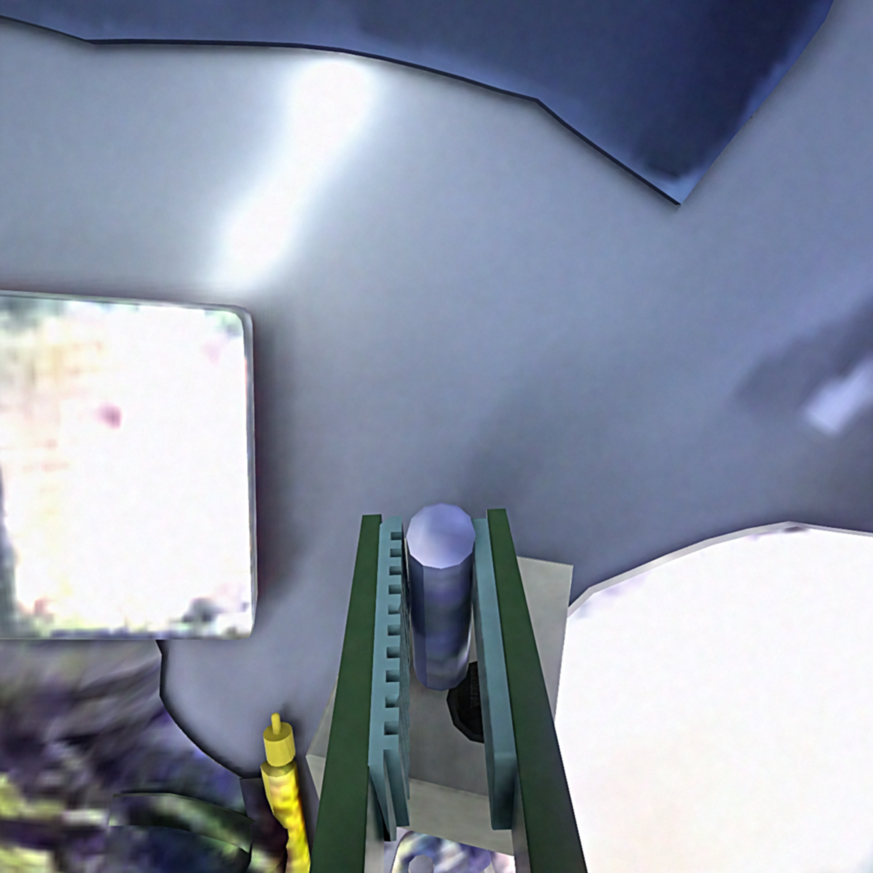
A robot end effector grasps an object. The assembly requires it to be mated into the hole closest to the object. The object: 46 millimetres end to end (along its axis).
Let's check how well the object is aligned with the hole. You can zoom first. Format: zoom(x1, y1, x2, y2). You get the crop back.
zoom(320, 490, 600, 770)
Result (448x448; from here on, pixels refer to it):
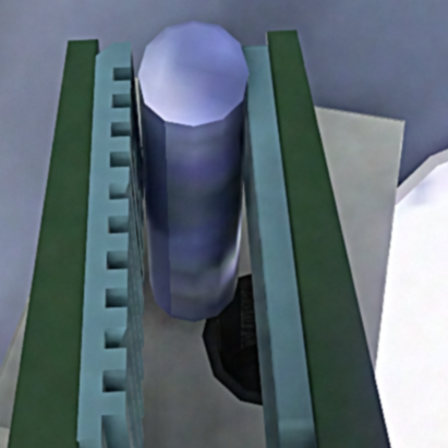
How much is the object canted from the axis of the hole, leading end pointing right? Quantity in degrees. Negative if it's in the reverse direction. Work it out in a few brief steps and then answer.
Leading end at (194, 282)
30 mm back along its center line: (191, 150)
If it were straight, that would be at (187, 141)
The difference has a component of 5.0 px right
At about 8.32 px/mm, that's 5.0 / 8.32 = 0.6 mm
Its rear end leans asin(0.6 / 30) = 1° that way, so its leading end points left
Answer: -1
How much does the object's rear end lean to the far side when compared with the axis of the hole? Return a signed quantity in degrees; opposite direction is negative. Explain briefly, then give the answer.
If it were straight, the object would be seen about 33° from end-on
It's seen about 30° from end-on
Its rear end leans 33 - 30 = 3° to the near side, so its leading end points to the far side
Answer: -3
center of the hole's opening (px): (271, 335)
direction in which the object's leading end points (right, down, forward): [0.01, 0.75, 0.67]
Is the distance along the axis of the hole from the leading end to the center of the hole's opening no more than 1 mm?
no
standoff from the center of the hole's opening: 14.4 mm
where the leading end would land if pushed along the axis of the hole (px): (196, 337)
